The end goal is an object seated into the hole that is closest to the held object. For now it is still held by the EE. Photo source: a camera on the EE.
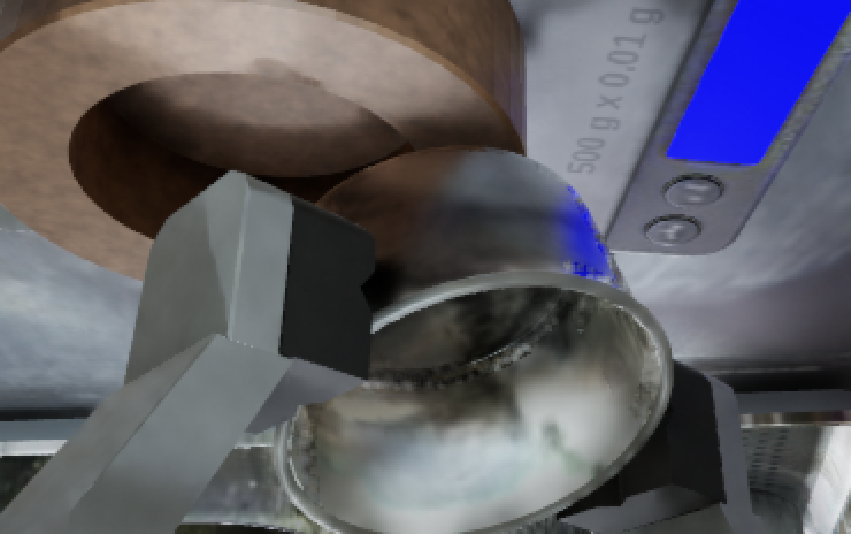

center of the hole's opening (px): [252, 180]
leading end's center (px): [434, 268]
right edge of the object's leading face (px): [586, 257]
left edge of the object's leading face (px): [269, 280]
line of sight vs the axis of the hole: 58°
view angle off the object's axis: 46°
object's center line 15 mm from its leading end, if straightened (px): [430, 386]
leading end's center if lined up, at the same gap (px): [241, 257]
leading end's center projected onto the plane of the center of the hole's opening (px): [437, 192]
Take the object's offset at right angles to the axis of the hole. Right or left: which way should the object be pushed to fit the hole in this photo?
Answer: It should be pushed to the left.
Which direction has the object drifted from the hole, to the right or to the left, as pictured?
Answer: It has drifted to the right.
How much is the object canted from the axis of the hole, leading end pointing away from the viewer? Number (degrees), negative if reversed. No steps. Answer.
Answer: 18
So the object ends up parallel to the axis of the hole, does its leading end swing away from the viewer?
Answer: no
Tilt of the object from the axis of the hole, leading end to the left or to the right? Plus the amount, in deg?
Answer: 12° left
